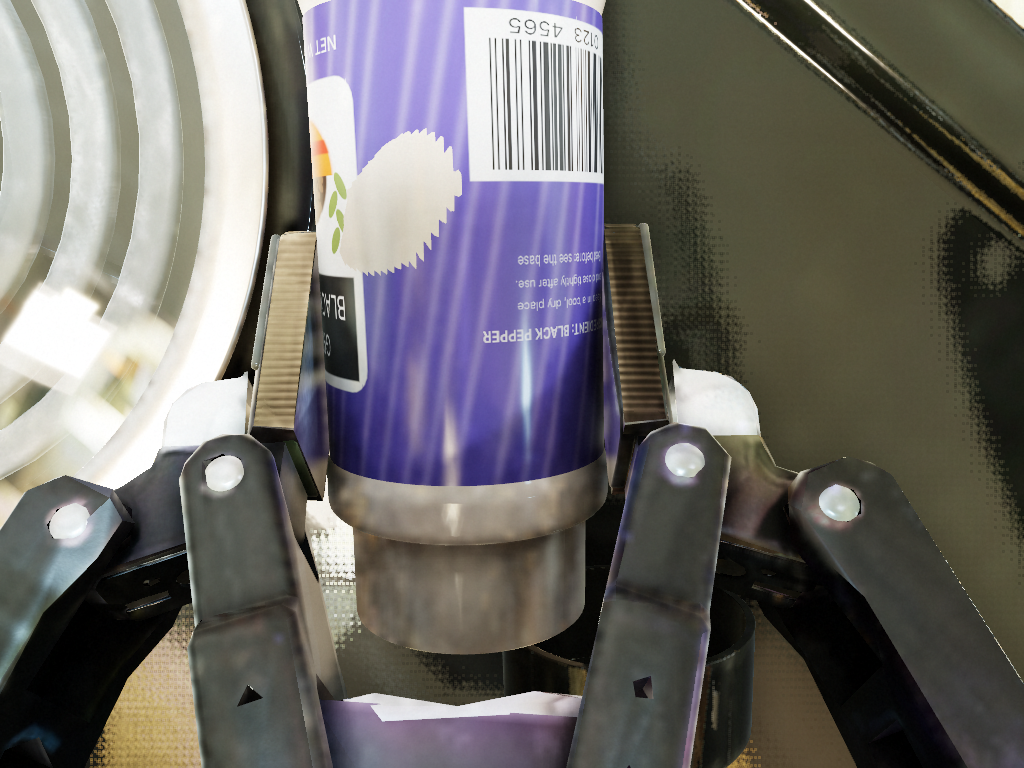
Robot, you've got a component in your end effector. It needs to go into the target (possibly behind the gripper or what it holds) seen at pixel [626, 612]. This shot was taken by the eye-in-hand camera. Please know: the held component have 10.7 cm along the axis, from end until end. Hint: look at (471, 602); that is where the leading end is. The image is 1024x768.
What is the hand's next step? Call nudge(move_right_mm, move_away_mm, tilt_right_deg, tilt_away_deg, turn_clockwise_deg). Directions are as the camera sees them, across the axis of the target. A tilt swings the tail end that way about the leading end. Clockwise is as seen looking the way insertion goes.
nudge(26.6, 7.1, -1, 0, 0)
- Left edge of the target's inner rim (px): (509, 614)
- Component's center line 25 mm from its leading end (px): (467, 458)
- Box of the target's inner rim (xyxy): [512, 569, 746, 669]
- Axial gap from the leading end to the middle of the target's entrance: 5 mm
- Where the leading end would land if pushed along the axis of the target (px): (472, 632)
